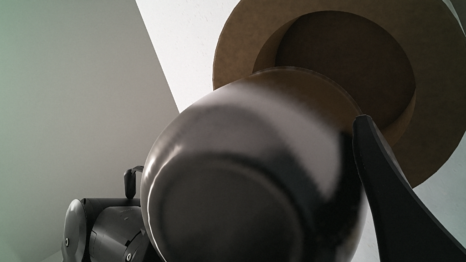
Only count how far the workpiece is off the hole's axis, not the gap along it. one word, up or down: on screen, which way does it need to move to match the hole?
up

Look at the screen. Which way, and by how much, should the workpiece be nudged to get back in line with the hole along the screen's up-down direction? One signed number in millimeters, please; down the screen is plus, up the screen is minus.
-17.3 mm

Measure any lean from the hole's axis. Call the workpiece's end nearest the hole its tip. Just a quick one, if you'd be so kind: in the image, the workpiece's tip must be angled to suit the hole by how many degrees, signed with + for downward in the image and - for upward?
-4°

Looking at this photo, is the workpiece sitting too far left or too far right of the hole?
It's sitting too far left.

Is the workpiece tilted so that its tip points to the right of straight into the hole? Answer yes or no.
no

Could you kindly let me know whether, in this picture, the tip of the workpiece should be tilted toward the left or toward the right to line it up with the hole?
The tip should be tilted toward the right.

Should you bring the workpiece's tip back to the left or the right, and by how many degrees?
The right, 3°
